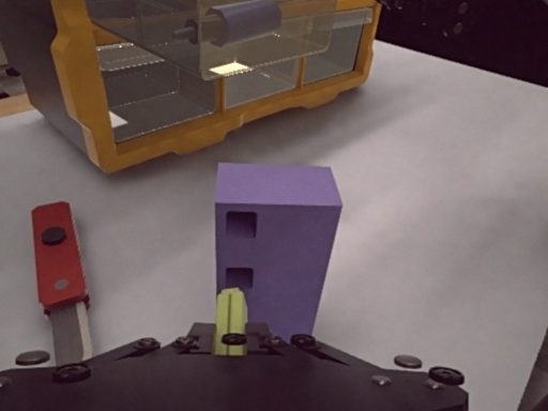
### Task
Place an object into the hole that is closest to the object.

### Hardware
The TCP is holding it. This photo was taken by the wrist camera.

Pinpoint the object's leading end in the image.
(232, 295)
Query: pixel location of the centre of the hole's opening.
(239, 278)
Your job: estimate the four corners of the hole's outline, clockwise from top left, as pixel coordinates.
(225, 267), (253, 267), (252, 288), (225, 288)
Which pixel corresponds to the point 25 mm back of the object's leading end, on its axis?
(230, 349)
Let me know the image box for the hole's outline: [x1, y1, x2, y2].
[225, 267, 253, 288]
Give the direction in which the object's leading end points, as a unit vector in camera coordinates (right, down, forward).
[-0.06, -0.57, 0.82]
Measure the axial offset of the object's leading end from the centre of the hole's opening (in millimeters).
12.7 mm
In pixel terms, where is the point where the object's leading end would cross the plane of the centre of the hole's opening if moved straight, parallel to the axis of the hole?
(233, 272)
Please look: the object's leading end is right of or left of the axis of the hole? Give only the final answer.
Left
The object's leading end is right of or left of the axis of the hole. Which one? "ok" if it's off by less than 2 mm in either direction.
Left
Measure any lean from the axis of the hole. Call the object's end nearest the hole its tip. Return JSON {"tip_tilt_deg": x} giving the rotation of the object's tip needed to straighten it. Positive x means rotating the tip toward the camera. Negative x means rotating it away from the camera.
{"tip_tilt_deg": 3}
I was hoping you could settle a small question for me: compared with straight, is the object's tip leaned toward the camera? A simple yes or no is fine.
No
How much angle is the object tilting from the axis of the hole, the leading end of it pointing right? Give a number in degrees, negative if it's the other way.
0
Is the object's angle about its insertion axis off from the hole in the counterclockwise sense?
Yes.
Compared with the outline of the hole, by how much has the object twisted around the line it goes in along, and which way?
Anticlockwise, 12°.
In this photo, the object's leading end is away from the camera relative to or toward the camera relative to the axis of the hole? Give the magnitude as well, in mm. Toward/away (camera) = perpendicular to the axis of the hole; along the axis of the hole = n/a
Toward, 3.8 mm
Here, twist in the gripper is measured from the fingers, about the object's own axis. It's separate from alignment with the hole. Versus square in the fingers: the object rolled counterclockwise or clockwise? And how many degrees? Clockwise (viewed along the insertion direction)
Counterclockwise, 12°
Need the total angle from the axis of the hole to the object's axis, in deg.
3°
